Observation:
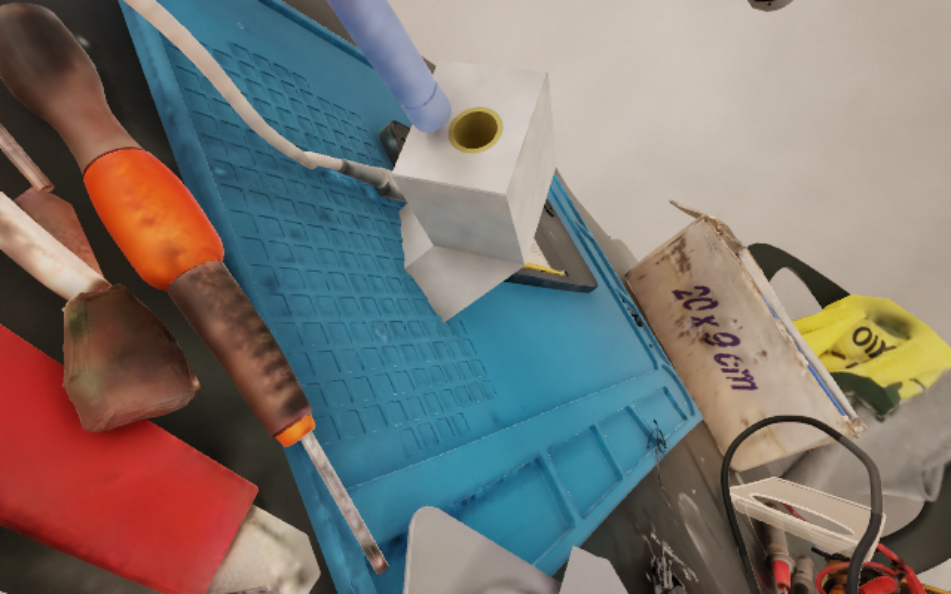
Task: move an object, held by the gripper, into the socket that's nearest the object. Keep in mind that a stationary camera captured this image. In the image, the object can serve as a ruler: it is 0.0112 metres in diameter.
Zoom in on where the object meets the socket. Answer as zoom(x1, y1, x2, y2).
zoom(340, 10, 540, 210)
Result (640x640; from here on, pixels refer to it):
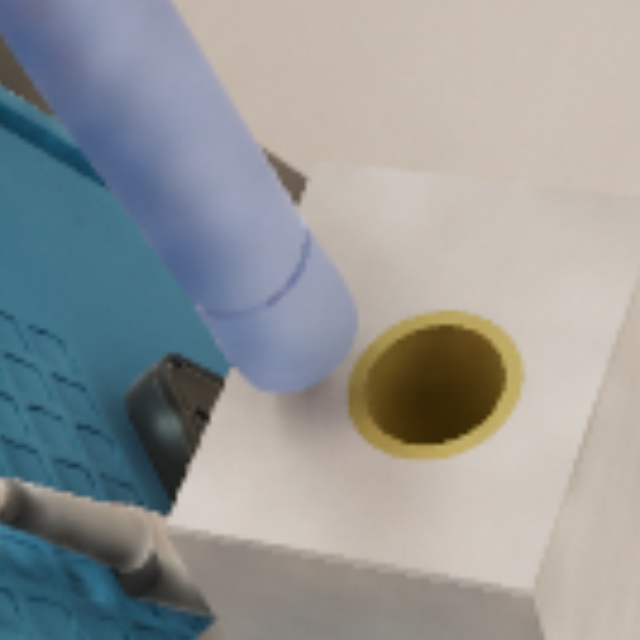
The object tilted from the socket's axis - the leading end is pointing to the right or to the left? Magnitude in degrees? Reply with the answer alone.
right, 8°
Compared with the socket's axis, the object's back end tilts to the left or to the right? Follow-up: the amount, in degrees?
left, 8°
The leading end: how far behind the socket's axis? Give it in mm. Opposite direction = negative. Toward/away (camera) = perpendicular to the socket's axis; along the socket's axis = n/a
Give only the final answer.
4.9
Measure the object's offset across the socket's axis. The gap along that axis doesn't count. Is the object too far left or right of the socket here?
left
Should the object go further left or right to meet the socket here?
right
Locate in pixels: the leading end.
(301, 343)
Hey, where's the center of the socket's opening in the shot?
(434, 384)
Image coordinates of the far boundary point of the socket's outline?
(414, 330)
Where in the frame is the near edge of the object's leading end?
(318, 394)
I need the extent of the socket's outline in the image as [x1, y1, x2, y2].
[364, 325, 505, 445]
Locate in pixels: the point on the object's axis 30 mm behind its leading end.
(120, 68)
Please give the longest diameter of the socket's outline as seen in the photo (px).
145 px
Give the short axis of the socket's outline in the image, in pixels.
115 px
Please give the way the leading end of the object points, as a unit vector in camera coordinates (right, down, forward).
[0.33, 0.30, 0.90]
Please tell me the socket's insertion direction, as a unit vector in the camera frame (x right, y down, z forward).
[0.19, 0.35, 0.92]
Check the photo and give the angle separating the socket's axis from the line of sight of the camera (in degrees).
40°
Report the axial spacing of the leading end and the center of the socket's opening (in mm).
4.4 mm
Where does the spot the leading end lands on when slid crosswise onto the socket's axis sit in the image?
(423, 349)
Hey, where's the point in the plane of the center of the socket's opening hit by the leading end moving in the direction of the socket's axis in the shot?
(315, 378)
